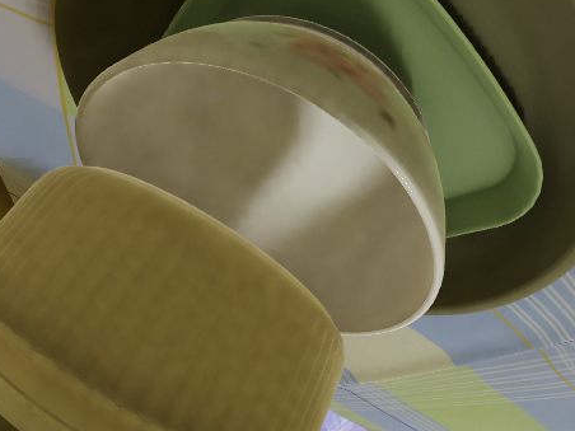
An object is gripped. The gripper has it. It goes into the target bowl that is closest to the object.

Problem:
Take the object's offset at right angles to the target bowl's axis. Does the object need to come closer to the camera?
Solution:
Yes.
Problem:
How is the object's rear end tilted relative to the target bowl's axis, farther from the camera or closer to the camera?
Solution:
farther
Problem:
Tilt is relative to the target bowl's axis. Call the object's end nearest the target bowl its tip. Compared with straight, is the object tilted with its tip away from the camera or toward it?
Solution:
It's tilted with its tip toward the camera.
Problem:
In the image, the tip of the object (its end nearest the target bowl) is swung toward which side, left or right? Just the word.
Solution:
right
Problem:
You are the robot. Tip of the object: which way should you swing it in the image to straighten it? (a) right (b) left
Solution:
b
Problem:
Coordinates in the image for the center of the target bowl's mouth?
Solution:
(238, 229)
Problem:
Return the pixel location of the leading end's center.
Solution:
(200, 259)
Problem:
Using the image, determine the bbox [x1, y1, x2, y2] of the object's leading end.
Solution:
[71, 161, 340, 338]
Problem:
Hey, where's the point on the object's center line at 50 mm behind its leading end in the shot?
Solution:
(115, 400)
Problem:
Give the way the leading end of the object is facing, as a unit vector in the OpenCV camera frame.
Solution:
[0.50, -0.85, 0.15]
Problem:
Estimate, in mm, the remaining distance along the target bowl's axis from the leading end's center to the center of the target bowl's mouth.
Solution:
12.7 mm
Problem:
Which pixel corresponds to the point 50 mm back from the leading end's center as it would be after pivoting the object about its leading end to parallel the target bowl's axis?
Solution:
(118, 406)
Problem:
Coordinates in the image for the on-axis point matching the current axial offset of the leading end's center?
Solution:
(219, 262)
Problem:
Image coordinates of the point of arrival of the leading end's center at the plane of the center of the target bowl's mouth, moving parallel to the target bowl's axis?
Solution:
(219, 227)
